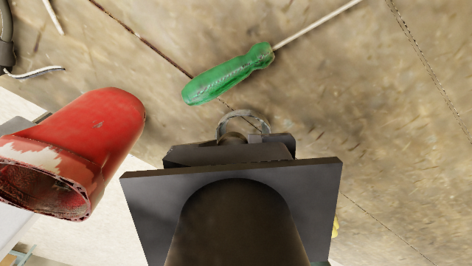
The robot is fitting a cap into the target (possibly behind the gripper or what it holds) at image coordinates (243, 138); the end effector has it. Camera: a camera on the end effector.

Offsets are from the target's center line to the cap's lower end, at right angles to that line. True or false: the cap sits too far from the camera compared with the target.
False
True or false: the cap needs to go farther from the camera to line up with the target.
True
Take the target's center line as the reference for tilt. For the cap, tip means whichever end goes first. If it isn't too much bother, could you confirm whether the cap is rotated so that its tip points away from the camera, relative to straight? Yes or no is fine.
Yes
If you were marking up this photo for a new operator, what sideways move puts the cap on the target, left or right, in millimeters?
Right, 10.5 mm
